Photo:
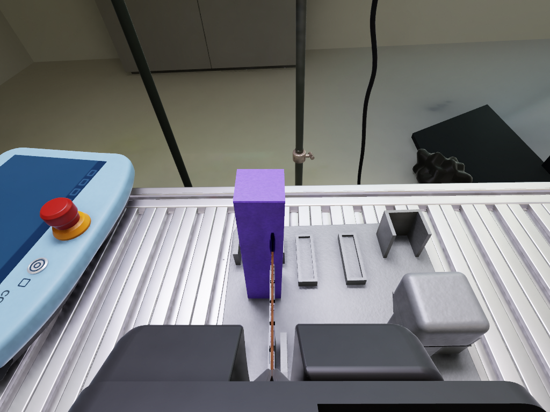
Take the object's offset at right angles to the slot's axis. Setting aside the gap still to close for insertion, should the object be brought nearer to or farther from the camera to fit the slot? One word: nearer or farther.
nearer

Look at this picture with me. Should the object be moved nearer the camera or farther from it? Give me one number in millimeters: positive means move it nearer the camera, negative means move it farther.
+3.9 mm
